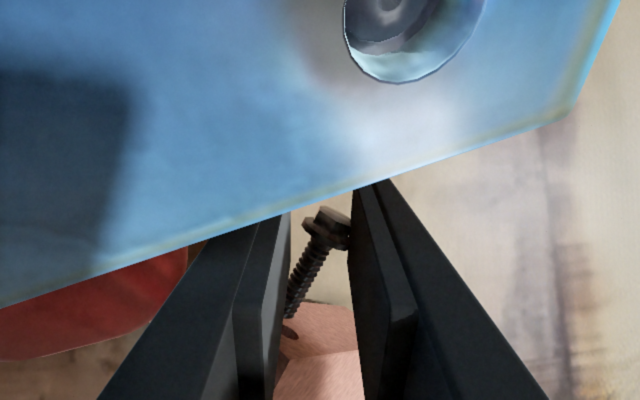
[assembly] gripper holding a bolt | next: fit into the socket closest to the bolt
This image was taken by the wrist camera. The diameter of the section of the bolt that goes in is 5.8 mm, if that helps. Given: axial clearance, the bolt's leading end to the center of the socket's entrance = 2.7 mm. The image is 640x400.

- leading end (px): (282, 312)
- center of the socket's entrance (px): (286, 331)
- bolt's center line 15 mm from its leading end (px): (310, 261)
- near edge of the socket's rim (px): (284, 336)
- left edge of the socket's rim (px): (274, 324)
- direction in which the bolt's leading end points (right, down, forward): [-0.46, 0.86, 0.19]
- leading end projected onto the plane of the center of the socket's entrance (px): (277, 322)
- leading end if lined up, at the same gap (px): (292, 321)

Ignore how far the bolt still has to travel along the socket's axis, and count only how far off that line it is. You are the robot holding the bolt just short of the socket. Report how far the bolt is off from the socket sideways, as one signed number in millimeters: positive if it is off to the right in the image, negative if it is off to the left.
-3.0 mm

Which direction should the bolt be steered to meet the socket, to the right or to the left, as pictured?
It should be steered to the right.

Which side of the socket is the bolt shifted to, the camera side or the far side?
The far side, 1.9 mm.

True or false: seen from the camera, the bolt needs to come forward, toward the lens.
True

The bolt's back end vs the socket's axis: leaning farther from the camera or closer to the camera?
closer

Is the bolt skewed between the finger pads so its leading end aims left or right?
left
